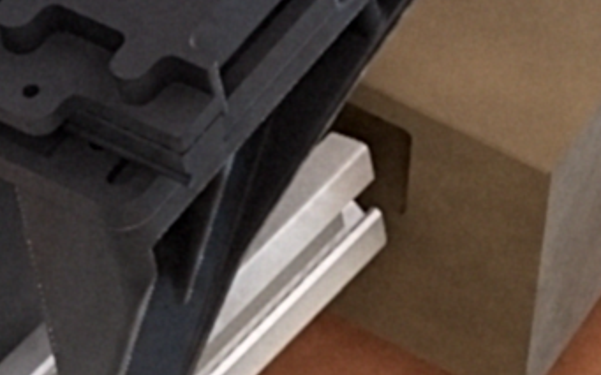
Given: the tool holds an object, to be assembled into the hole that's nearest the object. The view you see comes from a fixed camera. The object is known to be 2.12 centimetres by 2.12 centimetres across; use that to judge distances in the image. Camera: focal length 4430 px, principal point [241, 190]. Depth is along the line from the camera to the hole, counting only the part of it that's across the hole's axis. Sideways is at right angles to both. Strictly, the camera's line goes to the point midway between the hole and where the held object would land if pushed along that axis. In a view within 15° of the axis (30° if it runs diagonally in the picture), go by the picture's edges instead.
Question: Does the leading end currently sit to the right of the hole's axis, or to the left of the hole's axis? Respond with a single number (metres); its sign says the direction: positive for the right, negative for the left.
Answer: -0.0001
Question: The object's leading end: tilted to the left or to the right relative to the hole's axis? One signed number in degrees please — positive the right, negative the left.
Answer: 7
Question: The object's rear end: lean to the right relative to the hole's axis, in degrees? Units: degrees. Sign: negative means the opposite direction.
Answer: -7
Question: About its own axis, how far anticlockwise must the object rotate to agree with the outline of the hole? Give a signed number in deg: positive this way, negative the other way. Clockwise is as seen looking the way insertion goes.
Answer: -17
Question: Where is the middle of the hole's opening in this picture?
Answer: [348, 146]
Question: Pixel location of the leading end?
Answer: [324, 177]
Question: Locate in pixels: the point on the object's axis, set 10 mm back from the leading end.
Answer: [286, 213]
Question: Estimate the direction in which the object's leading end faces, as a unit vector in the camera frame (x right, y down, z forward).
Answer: [0.60, -0.59, 0.54]
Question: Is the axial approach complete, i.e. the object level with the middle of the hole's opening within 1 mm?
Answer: No
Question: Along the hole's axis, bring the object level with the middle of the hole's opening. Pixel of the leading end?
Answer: [348, 145]
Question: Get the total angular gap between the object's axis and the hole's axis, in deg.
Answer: 7
